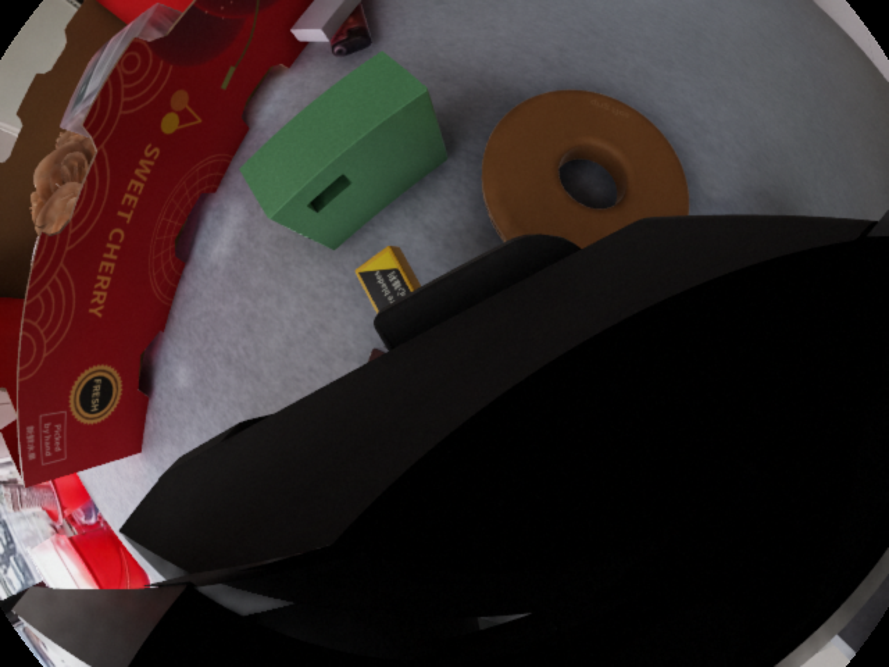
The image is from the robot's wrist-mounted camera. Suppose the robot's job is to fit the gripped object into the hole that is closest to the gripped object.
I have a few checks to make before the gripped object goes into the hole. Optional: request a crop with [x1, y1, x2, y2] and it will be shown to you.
[280, 140, 450, 310]
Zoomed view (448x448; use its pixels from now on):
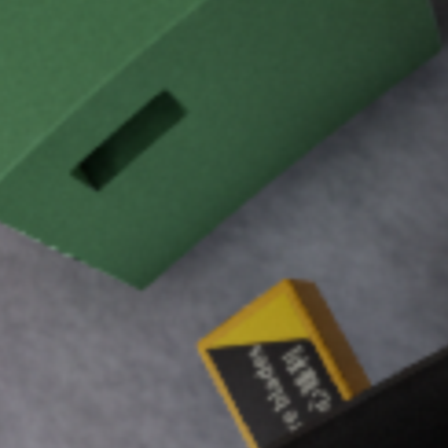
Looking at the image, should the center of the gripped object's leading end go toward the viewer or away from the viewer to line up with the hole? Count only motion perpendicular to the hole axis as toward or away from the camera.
Toward
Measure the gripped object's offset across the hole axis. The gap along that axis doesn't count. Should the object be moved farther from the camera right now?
No
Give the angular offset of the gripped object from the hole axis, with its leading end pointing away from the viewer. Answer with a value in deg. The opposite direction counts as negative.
-4
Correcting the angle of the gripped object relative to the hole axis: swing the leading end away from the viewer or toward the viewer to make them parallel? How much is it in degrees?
Away, 4°
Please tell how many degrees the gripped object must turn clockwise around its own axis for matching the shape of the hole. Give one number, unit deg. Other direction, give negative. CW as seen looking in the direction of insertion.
+14
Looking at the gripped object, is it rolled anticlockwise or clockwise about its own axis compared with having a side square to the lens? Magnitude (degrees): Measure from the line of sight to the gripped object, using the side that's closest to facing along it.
Anticlockwise, 25°
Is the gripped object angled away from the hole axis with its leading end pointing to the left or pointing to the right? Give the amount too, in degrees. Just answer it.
Right, 8°
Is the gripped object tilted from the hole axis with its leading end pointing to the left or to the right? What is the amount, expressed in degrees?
Right, 8°
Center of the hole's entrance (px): [129, 141]
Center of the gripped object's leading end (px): [253, 310]
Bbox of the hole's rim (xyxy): [67, 87, 189, 192]
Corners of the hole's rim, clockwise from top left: [67, 173], [165, 87], [189, 112], [97, 192]
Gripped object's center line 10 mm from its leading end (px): [291, 381]
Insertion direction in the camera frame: [-0.61, -0.79, 0.08]
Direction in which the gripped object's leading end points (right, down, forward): [-0.48, -0.87, 0.01]
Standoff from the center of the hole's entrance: 27.4 mm
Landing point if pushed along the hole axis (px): [139, 158]
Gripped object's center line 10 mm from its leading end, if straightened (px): [300, 373]
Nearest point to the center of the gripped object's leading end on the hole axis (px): [247, 297]
